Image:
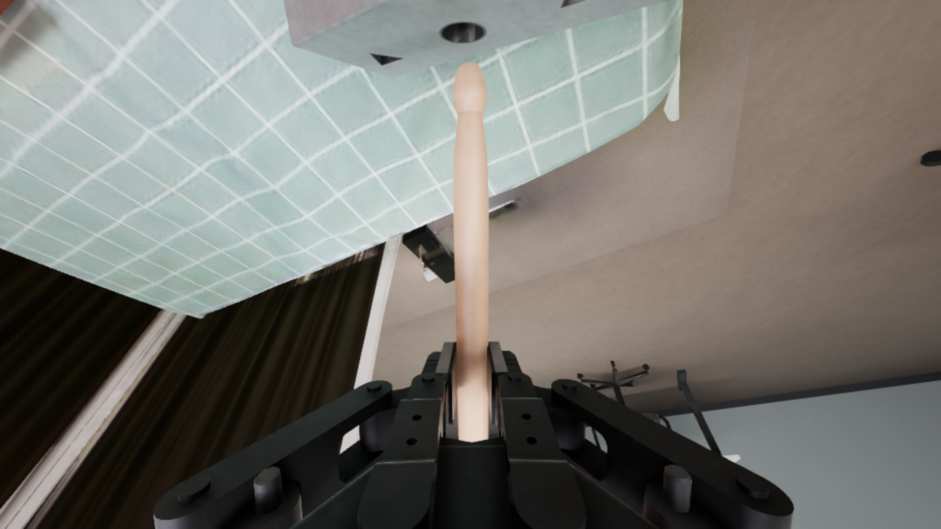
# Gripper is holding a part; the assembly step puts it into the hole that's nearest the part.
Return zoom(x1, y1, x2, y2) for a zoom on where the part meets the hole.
zoom(350, 0, 610, 260)
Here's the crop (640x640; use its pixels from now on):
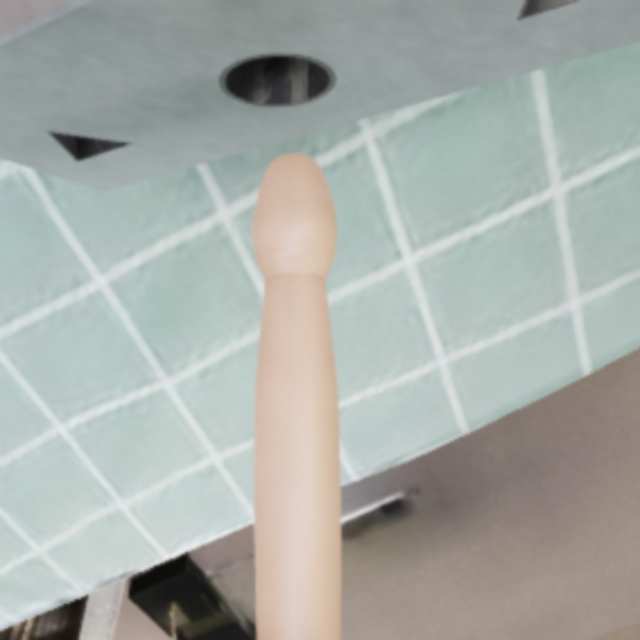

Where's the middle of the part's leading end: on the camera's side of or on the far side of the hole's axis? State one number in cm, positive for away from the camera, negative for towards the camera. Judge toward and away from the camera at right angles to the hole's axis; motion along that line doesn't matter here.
-0.54

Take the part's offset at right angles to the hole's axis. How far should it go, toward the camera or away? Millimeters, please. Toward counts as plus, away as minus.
-5.4 mm

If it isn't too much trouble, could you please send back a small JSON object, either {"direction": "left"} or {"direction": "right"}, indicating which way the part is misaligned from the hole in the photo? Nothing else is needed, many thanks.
{"direction": "right"}

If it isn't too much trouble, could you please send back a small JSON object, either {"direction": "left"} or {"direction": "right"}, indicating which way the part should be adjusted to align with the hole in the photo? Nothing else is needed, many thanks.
{"direction": "left"}

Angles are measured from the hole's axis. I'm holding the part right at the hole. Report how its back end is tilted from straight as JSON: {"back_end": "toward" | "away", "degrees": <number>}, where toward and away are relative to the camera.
{"back_end": "toward", "degrees": 5}
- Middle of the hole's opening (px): [277, 82]
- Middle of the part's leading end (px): [293, 159]
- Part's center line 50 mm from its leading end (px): [297, 471]
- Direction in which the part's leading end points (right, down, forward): [-0.01, -0.98, -0.21]
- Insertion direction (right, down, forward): [-0.02, -0.95, -0.30]
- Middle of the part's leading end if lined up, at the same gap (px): [279, 171]
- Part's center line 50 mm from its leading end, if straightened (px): [300, 471]
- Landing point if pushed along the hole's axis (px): [291, 66]
